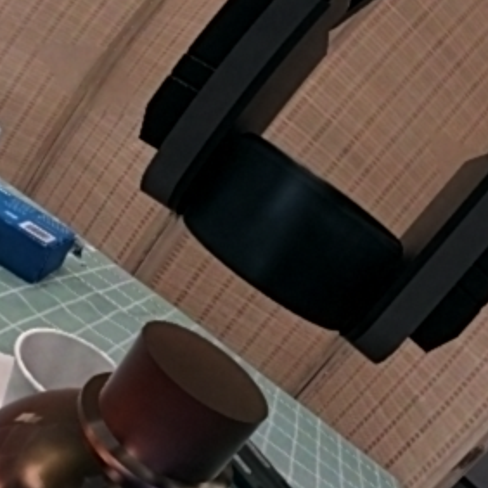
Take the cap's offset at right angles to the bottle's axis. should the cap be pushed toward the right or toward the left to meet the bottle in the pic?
toward the right
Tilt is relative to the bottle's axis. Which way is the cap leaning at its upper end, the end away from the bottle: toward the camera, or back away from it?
Toward the camera
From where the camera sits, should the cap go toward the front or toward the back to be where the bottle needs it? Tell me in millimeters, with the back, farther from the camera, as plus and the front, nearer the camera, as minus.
-2.2 mm
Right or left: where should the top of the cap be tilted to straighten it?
right
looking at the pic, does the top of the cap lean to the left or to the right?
left
